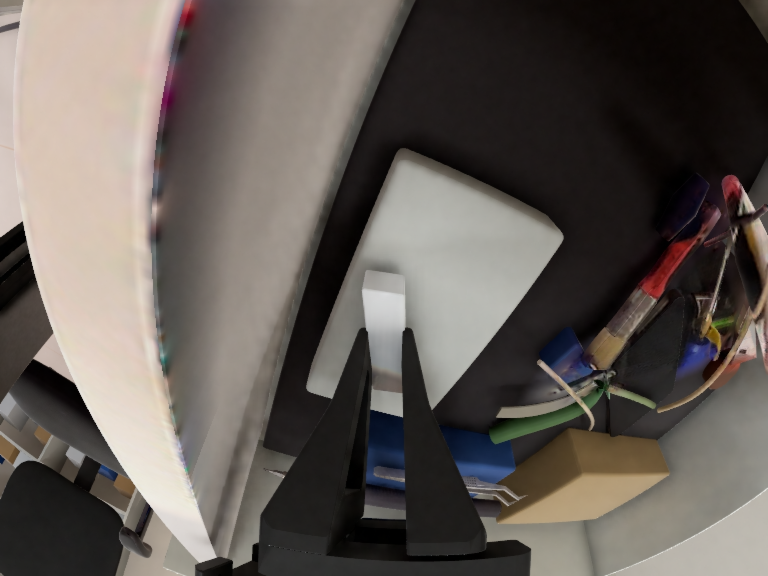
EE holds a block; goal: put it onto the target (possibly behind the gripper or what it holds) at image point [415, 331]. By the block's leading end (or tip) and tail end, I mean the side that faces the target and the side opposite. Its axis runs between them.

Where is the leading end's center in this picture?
[388, 326]
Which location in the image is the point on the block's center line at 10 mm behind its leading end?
[386, 343]
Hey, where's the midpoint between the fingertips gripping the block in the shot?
[386, 332]
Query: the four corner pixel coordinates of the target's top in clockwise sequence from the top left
[400, 159], [567, 238], [422, 423], [305, 392]
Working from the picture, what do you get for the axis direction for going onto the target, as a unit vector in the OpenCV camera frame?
[0.04, -0.58, 0.81]
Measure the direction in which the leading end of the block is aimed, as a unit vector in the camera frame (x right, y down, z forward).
[0.06, -0.56, 0.83]
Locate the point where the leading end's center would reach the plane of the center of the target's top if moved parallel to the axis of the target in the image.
[388, 318]
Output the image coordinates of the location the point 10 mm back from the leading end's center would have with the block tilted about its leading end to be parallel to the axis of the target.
[387, 343]
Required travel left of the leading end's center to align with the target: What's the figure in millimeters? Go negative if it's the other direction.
-11
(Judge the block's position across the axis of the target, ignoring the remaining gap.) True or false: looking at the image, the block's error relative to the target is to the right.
False
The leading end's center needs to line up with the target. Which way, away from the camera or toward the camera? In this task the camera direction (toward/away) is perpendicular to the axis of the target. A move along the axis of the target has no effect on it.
Away
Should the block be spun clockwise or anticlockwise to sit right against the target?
clockwise
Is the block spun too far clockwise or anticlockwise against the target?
anticlockwise
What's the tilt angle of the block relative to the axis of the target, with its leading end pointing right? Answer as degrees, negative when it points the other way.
1
